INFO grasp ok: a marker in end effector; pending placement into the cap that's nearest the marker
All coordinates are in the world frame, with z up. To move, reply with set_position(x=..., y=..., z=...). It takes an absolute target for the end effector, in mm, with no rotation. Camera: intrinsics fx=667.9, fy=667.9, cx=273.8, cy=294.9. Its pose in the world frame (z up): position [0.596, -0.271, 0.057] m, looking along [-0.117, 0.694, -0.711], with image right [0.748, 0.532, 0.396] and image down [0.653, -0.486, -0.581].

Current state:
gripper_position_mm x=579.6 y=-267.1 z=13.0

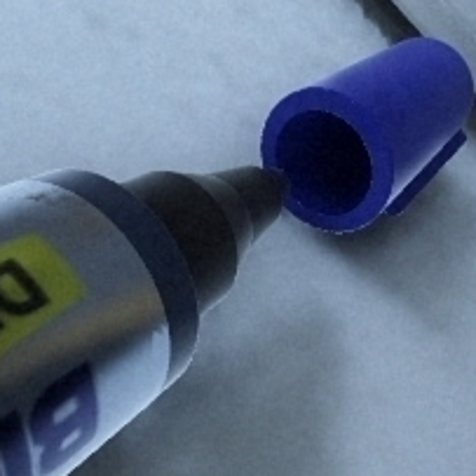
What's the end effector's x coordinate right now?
579.6
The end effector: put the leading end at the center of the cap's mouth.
set_position(x=580.2, y=-258.0, z=11.4)
